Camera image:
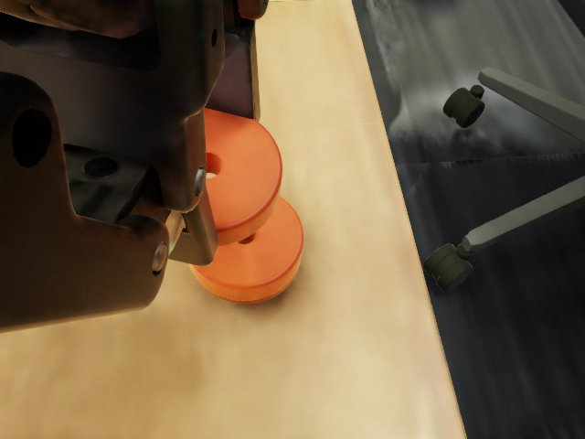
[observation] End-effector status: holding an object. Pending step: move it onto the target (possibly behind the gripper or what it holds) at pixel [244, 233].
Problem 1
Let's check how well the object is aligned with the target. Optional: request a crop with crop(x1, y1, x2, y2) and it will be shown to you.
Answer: crop(90, 50, 450, 410)
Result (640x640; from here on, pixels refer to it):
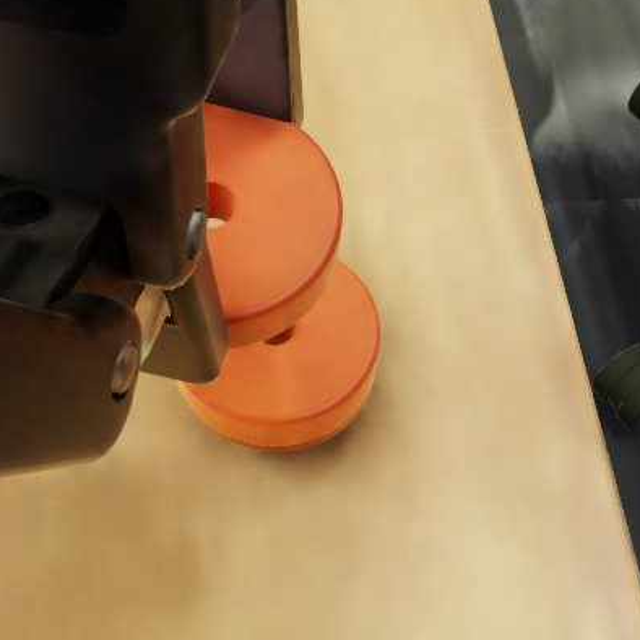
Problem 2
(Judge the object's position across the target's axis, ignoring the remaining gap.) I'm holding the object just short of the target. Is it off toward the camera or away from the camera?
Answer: It's off toward the camera.
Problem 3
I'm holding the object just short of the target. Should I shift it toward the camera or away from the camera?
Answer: I should shift it away from the camera.
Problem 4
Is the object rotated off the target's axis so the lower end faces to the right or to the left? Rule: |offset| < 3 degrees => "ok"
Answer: ok
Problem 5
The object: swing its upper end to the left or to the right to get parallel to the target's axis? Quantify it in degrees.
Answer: 1 degree left
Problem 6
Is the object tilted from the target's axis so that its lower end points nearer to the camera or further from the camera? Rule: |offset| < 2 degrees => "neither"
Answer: further
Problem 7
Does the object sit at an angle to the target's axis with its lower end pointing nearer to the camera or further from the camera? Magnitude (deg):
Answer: 6 degrees further
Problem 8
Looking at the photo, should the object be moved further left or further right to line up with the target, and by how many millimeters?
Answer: Further right, 8.6 mm
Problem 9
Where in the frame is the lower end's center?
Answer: (214, 239)
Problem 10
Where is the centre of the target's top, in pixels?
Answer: (275, 326)
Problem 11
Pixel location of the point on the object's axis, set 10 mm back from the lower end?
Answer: (211, 203)
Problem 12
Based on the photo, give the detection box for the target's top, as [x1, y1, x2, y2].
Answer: [167, 241, 380, 423]
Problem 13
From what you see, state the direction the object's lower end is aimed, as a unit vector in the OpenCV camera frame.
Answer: [-0.09, 0.45, 0.89]
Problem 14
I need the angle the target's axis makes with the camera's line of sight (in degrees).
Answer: 31
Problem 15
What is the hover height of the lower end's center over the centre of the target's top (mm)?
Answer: 30.3
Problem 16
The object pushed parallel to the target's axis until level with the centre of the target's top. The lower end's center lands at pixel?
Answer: (225, 342)
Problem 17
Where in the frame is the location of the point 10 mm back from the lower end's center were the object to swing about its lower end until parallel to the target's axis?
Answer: (209, 197)
